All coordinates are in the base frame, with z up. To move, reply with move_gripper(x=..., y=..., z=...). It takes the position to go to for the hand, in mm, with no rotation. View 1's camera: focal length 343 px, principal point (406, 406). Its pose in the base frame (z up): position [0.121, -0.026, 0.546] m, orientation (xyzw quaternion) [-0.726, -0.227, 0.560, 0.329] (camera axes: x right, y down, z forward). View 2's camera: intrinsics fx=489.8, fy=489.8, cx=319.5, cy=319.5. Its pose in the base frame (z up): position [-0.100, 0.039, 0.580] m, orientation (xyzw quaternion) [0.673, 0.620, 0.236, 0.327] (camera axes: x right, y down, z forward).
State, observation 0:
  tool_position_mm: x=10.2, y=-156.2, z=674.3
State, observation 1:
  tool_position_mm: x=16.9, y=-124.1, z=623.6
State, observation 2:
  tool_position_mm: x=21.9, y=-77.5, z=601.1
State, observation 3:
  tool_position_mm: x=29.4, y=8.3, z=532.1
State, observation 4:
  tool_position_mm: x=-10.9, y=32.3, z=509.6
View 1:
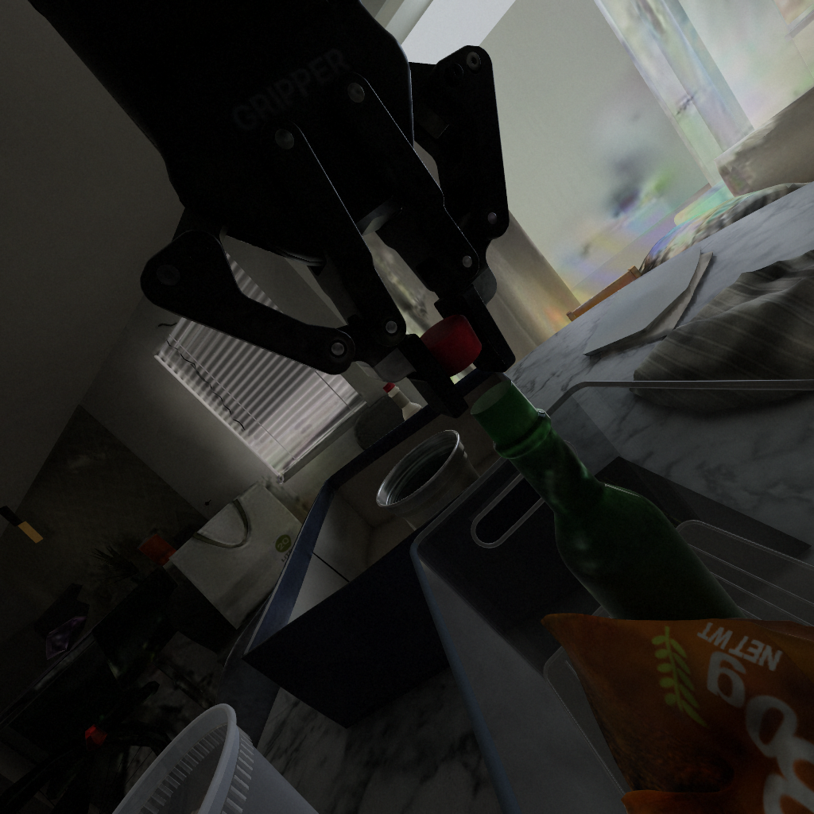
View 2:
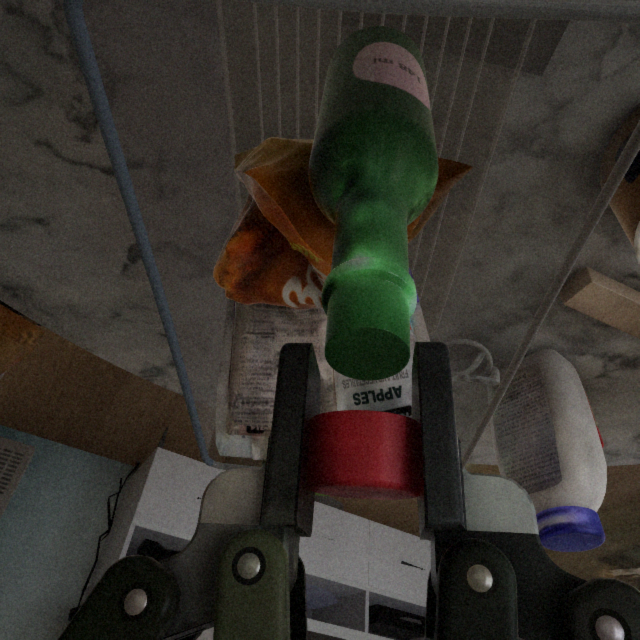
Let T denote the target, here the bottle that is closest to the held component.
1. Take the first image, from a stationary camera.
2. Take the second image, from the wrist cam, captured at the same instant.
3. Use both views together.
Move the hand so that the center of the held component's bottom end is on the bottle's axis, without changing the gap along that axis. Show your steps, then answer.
Now at x=-10.9, y=32.3, z=509.6
Move by x=2.3, y=0.0, z=0.0
x: -10.9 + 2.3 = -8.6
y: 32.3 + 0.0 = 32.3
z: 509.6 + 0.0 = 509.6
Answer: move_gripper(x=-8.6, y=32.3, z=509.6)
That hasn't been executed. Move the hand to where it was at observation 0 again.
move_gripper(x=10.2, y=-156.2, z=674.3)
